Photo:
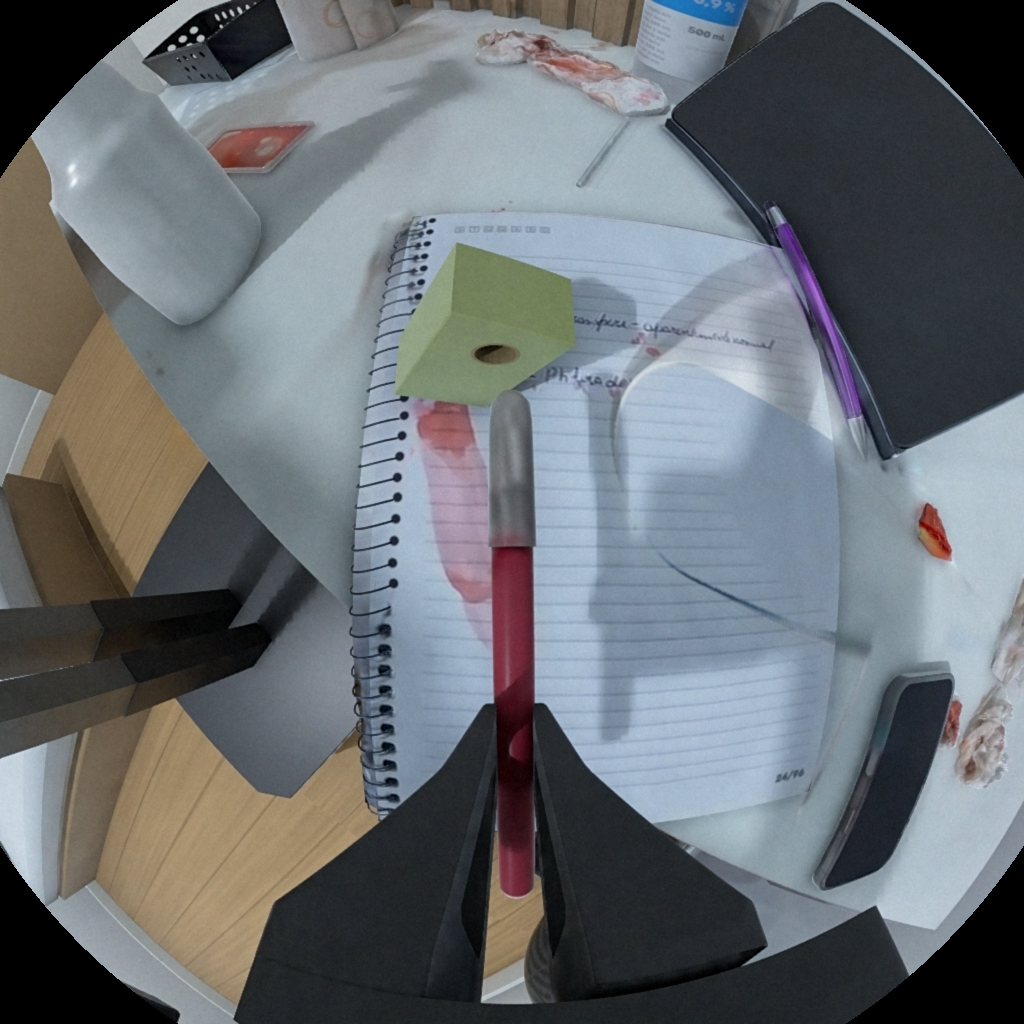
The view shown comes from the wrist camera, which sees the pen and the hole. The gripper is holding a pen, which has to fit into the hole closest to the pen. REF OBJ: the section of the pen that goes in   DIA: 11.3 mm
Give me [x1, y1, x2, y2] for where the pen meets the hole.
[380, 240, 660, 520]
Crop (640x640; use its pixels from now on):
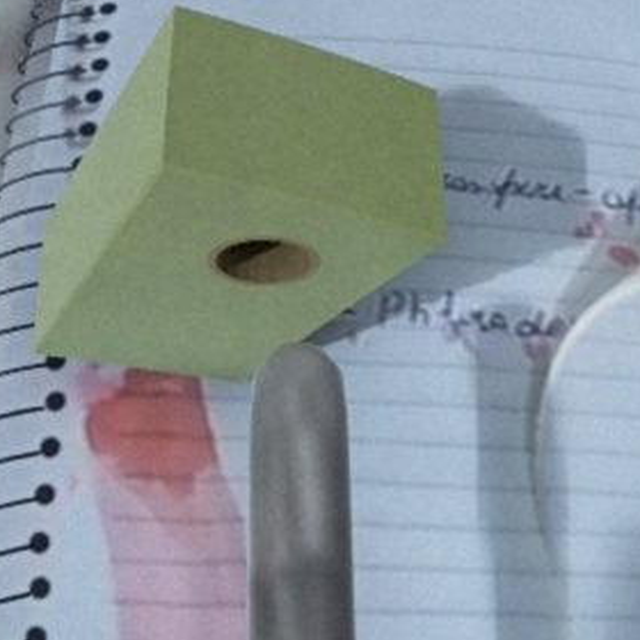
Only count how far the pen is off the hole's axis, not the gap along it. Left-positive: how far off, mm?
-4.2 mm
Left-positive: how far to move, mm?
4.2 mm
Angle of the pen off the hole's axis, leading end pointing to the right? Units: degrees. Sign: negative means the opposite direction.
-1
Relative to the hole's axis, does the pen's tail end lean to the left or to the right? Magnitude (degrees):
right, 1°
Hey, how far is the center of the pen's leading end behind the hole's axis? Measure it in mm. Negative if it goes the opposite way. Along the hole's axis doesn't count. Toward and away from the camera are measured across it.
-5.4
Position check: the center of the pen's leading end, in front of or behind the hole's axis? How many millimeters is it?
in front, 5.4 mm
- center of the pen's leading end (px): (297, 347)
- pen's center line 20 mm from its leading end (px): (300, 514)
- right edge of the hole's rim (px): (312, 262)
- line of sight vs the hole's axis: 63°
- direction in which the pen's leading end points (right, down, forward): [-0.01, -0.99, 0.13]
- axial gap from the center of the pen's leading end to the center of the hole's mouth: 13.9 mm
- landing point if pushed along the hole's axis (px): (298, 242)
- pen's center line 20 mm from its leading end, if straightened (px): (297, 516)
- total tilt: 2°
